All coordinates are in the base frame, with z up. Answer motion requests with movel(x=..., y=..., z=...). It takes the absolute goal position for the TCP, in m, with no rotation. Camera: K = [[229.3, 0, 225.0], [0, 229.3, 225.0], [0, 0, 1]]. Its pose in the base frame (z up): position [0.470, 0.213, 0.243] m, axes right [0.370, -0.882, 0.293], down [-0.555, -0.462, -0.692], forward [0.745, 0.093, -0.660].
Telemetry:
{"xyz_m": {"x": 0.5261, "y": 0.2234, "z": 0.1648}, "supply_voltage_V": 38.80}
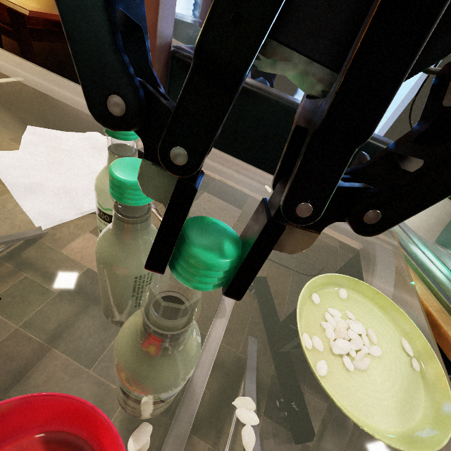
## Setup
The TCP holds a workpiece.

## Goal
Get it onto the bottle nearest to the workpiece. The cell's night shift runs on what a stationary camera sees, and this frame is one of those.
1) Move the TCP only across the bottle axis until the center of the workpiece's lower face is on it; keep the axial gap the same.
movel(x=0.5161, y=0.2266, z=0.1648)

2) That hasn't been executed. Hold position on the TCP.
movel(x=0.5261, y=0.2234, z=0.1648)

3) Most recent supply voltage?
38.80 V
